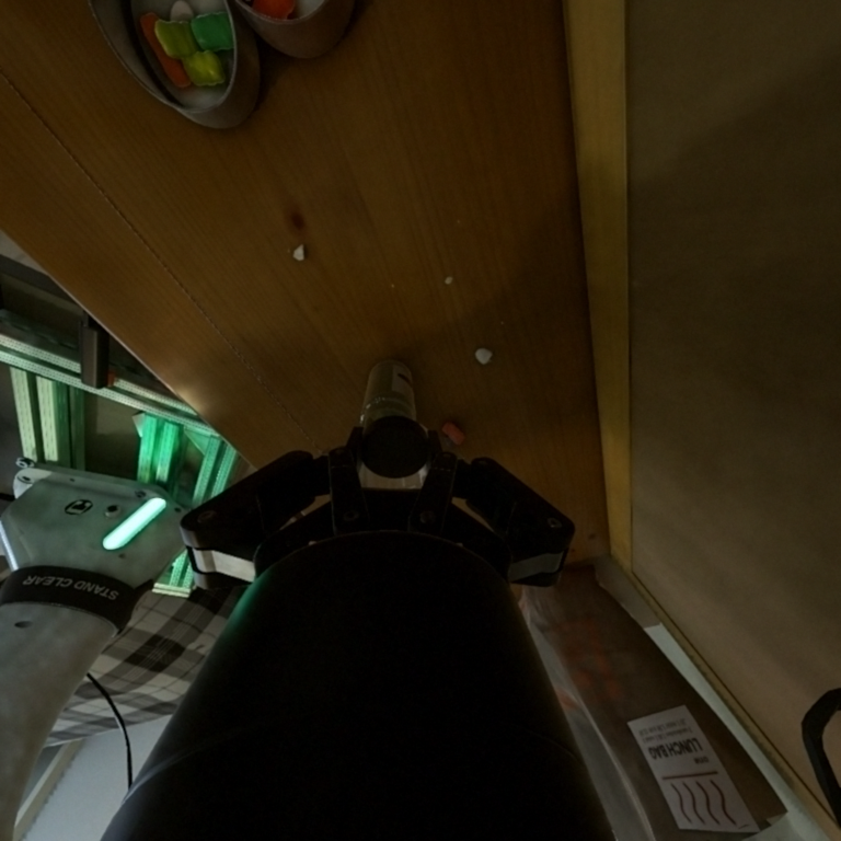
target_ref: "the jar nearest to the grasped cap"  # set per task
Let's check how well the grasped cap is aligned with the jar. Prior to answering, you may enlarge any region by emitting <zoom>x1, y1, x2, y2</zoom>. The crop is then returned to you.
<zoom>320, 360, 430, 470</zoom>
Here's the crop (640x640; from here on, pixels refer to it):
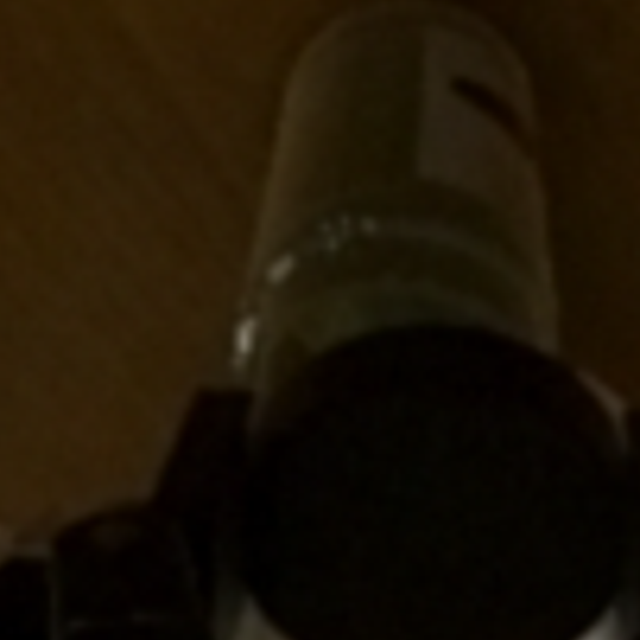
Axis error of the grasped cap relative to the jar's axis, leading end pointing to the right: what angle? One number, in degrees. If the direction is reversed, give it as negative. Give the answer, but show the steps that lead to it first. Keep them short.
Leading end at (437, 482)
10 mm back along its center line: (433, 539)
If it were straight, that would be at (436, 538)
The difference has a component of 2.2 px to the left
At about 9.11 px/mm, that's 2.2 / 9.11 = 0.2 mm
Its rear end leans asin(0.2 / 10) = 1° that way, so its leading end points to the right
Answer: 1
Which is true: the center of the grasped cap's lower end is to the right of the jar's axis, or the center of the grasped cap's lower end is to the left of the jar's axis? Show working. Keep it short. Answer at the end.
Leading end at (437, 482), jar at (394, 413)
Gap along the axis ≈ 16.1 mm
Pushed straight on, it lands at (438, 401)
Its miss has a component of 44.2 px to the right
Scale that way ≈ 8.12 px/mm
Offset = 44.2 / 8.12 = 5.4 mm
Answer: Right
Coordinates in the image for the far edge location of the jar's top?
(390, 534)
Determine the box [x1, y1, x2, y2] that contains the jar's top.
[236, 279, 547, 533]
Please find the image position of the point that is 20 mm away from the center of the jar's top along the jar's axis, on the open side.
(388, 516)
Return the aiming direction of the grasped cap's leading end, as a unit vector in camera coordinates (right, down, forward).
[-0.04, -0.57, 0.82]
